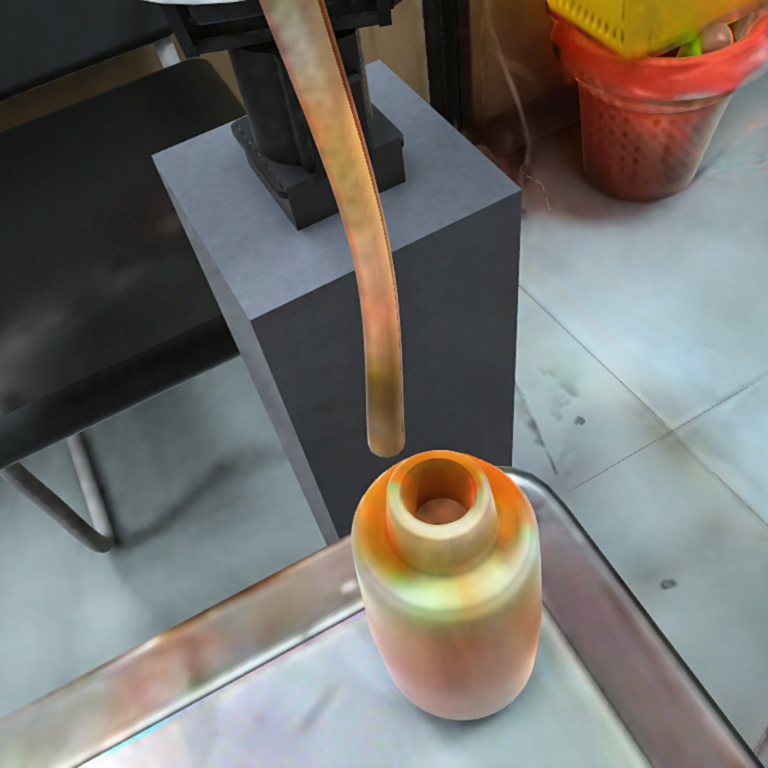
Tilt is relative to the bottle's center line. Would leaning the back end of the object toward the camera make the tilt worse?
No

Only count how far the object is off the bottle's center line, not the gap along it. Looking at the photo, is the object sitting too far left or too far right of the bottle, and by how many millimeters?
Too far left, 8.0 mm

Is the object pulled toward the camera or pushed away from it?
pushed

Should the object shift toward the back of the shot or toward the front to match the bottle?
Toward the front
